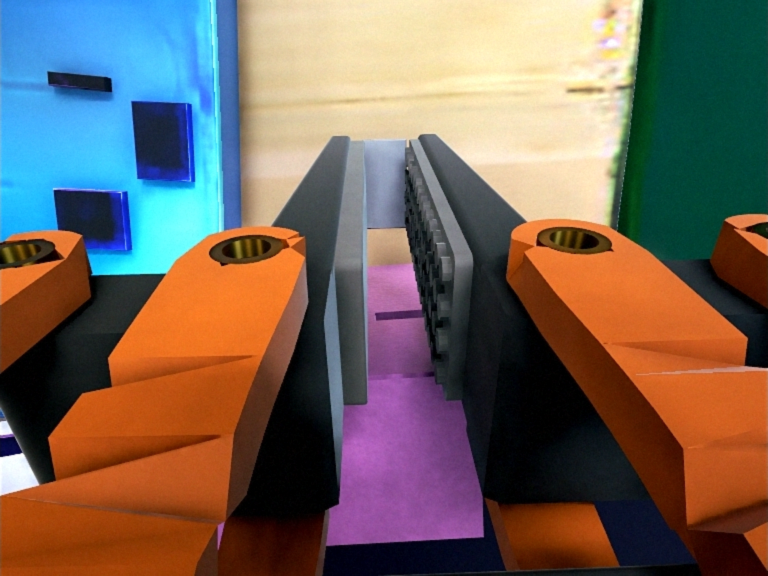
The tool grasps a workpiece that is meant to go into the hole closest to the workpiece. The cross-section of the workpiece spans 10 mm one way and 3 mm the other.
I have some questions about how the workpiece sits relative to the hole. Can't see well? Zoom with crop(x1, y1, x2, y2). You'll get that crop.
crop(280, 90, 530, 340)
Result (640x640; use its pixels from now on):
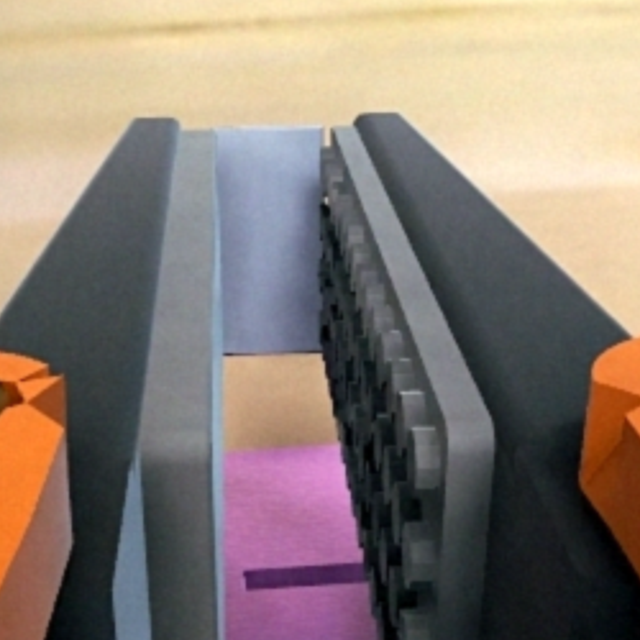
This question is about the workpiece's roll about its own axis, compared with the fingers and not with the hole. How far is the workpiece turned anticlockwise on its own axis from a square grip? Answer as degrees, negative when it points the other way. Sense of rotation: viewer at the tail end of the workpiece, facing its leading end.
+1
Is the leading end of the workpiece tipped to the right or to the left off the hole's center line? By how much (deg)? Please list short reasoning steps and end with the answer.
Leading end at (270, 353)
20 mm back along its center line: (266, 127)
If it were straight, that would be at (254, 127)
The difference has a component of 12.3 px to the right
At about 11.3 px/mm, that's 12.3 / 11.3 = 1.1 mm
Its tail end leans asin(1.1 / 20) = 3° that way, so its leading end points to the left
Answer: 3 deg left
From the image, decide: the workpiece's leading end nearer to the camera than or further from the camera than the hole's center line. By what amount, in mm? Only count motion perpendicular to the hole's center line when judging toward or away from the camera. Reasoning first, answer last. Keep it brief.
Leading end at (270, 353), hole at (314, 575)
Gap along the axis ≈ 20.2 mm
Pushed straight in, it lands at (285, 561)
Its miss has a component of 15.5 px further from the camera
Scale that way ≈ 3.14 px/mm
Offset = 15.5 / 3.14 = 4.9 mm
Answer: 4.9 mm further
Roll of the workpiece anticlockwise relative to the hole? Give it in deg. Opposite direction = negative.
+3
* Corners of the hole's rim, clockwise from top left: (243, 570), (382, 560), (388, 580), (241, 590)
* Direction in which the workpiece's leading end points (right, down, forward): [0.02, 0.97, 0.24]
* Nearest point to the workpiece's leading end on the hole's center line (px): (299, 357)
